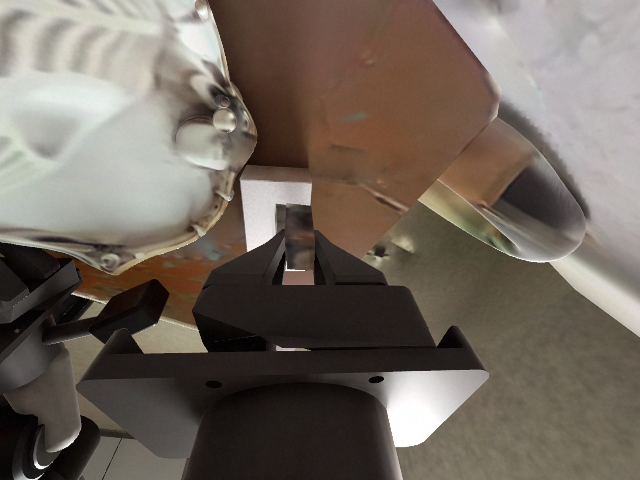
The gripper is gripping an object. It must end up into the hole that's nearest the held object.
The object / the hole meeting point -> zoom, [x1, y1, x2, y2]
[220, 150, 350, 280]
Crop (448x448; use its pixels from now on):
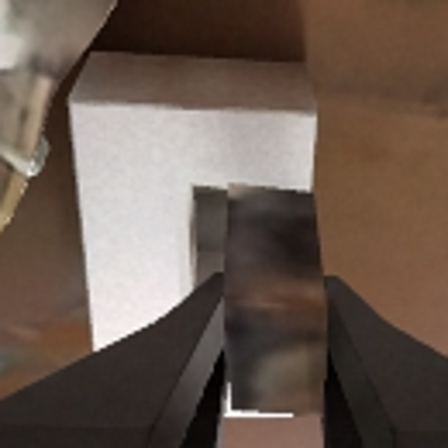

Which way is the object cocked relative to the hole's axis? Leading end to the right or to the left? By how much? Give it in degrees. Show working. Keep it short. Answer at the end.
Leading end at (270, 245)
30 mm back along its center line: (276, 321)
If it were straight, that would be at (275, 326)
The difference has a component of 0.6 px to the right
At about 5.5 px/mm, that's 0.6 / 5.5 = 0.1 mm
Its back end leans asin(0.1 / 30) = 0° that way
So: 0°

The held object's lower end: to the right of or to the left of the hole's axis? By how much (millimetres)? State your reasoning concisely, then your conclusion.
Leading end at (270, 245), hole at (236, 249)
Gap along the axis ≈ 13.8 mm
Pushed straight in, it lands at (268, 214)
Its miss has a component of 33.5 px to the right
Scale that way ≈ 4.39 px/mm
Offset = 33.5 / 4.39 = 7.6 mm
So: Right, 7.6 mm

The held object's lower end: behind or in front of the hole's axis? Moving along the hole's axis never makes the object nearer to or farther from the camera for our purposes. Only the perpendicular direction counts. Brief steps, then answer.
Leading end at (270, 245), hole at (236, 249)
Gap along the axis ≈ 13.8 mm
Pushed straight in, it lands at (268, 214)
Its miss has a component of 33.9 px toward the viewer
Scale that way ≈ 3.84 px/mm
Offset = 33.9 / 3.84 = 8.8 mm
So: In front
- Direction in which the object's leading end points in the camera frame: [-0.11, -0.53, 0.84]
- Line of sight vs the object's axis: 28°
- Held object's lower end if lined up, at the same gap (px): (235, 280)
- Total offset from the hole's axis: 11.7 mm
